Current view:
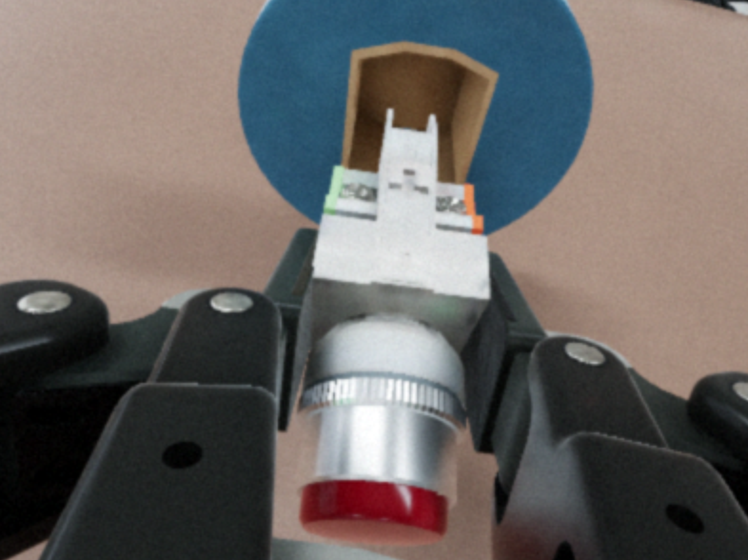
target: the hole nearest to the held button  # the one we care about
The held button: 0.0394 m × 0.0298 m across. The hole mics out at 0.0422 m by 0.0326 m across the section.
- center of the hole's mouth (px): (412,130)
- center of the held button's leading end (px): (400,164)
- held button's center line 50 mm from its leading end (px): (386,347)
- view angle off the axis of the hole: 32.9°
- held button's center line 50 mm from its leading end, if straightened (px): (394,332)
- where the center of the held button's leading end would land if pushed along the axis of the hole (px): (402,127)
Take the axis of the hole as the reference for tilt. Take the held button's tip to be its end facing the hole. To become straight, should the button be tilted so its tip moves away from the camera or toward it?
It should be tilted so its tip moves away from the camera.
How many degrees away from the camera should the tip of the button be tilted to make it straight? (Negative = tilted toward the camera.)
6.4°
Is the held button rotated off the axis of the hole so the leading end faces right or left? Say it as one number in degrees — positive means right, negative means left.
1.6
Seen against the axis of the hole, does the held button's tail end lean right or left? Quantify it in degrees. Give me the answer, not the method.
left, 1.6°
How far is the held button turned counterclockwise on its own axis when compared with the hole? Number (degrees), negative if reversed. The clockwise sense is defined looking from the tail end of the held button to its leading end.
0.5
